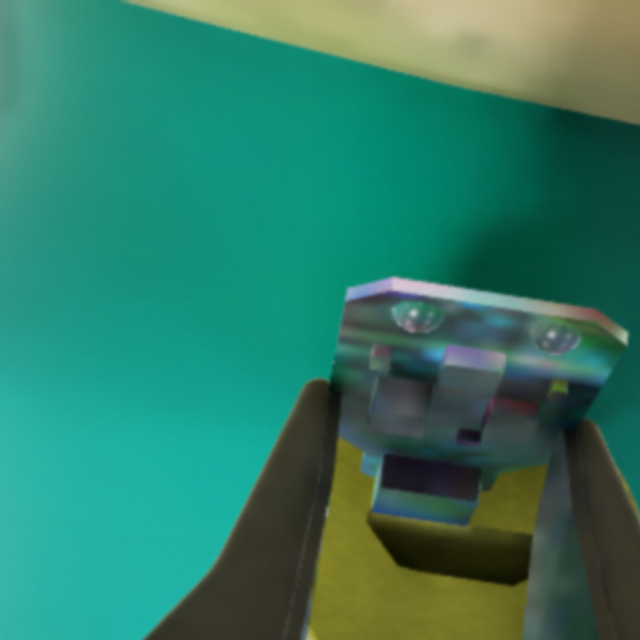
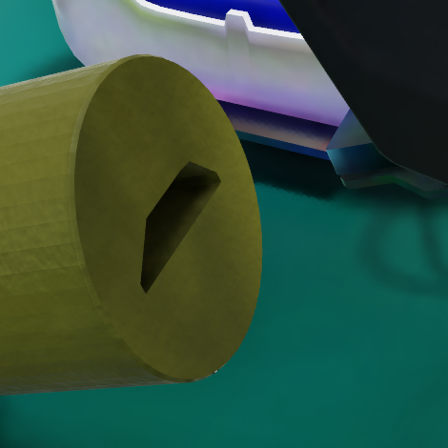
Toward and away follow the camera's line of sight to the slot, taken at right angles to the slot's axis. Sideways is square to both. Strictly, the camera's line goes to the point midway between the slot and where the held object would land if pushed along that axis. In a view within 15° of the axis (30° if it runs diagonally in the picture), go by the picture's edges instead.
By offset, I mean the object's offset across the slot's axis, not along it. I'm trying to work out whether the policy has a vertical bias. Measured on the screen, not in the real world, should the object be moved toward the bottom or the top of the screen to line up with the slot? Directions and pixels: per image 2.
Bottom
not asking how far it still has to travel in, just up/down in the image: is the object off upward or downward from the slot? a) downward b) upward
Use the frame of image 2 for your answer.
b
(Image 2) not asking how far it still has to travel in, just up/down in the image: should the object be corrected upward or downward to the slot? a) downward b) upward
a
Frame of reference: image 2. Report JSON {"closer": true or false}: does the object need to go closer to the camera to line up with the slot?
{"closer": true}
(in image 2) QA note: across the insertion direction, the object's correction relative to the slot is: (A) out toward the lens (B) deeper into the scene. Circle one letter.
A
